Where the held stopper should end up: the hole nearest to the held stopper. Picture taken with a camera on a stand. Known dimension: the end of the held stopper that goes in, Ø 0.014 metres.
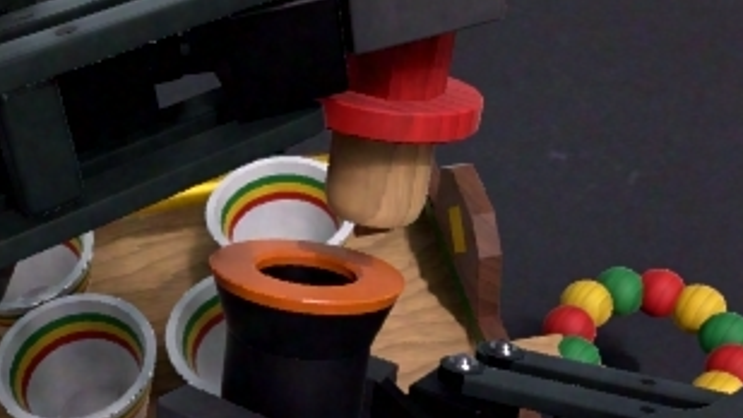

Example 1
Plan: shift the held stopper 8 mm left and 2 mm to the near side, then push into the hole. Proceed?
Not yet. Tilt the held stopper's back end 8° to the far side, pivoting on its leading end. Then make that move, and slide it straight in.
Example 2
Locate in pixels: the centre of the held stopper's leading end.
(372, 211)
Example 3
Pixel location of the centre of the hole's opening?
(306, 267)
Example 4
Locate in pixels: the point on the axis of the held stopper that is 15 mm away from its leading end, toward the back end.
(387, 108)
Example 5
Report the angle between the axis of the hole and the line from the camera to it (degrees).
72
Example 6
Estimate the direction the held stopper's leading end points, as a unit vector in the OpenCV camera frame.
[-0.07, 0.90, 0.43]
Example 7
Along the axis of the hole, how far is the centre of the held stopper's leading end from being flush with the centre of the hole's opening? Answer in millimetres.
9 mm
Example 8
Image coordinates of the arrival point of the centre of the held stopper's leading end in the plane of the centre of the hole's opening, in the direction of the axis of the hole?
(363, 271)
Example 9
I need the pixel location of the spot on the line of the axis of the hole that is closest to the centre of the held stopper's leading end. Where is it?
(314, 207)
